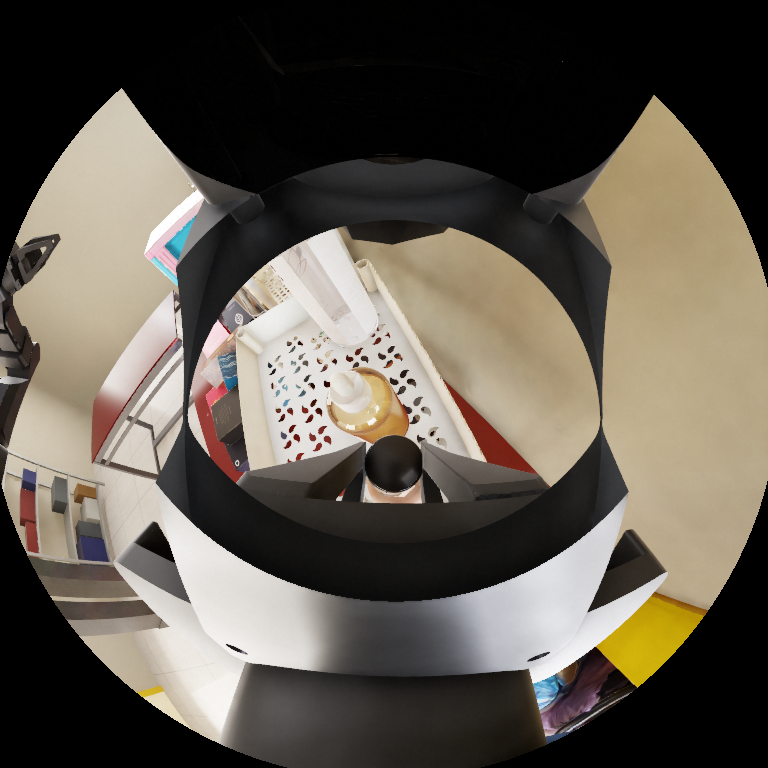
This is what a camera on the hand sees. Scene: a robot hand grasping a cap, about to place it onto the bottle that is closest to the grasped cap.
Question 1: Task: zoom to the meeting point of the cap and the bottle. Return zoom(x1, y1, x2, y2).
zoom(340, 420, 440, 520)
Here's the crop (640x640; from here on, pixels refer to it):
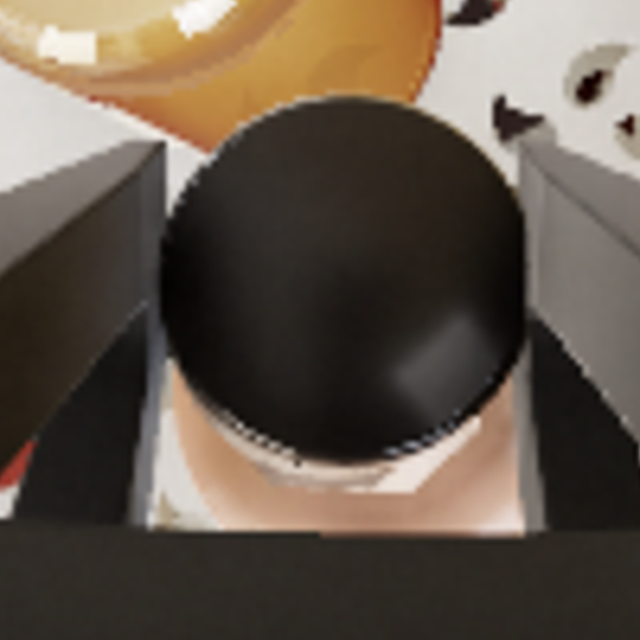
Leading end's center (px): [334, 312]
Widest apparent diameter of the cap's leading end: 336 px
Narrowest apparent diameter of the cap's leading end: 325 px
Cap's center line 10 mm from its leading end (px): [333, 297]
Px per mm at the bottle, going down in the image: 12.1
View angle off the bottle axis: 13.7°
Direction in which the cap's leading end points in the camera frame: [0.03, 0.41, 0.91]
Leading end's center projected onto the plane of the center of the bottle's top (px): [344, 317]
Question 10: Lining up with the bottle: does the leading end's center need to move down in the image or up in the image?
Down
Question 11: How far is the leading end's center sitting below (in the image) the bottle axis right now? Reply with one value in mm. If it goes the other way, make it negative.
-4
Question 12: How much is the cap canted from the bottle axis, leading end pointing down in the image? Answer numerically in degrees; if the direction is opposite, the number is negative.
0.3
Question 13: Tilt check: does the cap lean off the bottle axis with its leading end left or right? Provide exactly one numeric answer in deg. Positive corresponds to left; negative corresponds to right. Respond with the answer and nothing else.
12.6
